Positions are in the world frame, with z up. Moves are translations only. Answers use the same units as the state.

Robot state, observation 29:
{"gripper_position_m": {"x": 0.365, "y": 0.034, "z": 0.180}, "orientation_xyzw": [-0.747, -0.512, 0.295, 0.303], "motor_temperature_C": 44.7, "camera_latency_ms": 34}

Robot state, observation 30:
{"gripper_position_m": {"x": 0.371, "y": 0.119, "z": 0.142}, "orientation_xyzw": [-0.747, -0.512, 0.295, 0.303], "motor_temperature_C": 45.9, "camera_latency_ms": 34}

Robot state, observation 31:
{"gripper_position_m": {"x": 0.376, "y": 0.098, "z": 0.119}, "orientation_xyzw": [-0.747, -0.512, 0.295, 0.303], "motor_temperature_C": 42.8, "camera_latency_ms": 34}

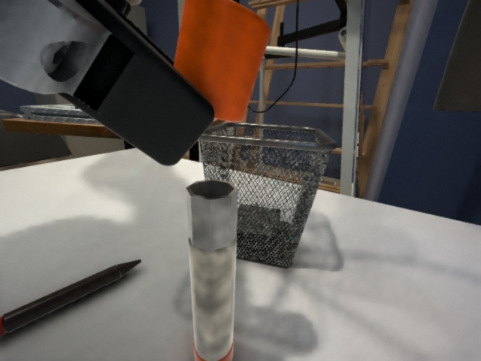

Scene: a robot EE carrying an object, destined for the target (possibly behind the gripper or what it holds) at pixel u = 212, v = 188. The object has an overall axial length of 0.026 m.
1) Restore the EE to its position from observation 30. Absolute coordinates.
{"x": 0.371, "y": 0.119, "z": 0.142}
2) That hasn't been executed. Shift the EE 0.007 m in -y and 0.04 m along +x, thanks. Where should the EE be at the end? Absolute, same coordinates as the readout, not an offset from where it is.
{"x": 0.416, "y": 0.091, "z": 0.119}
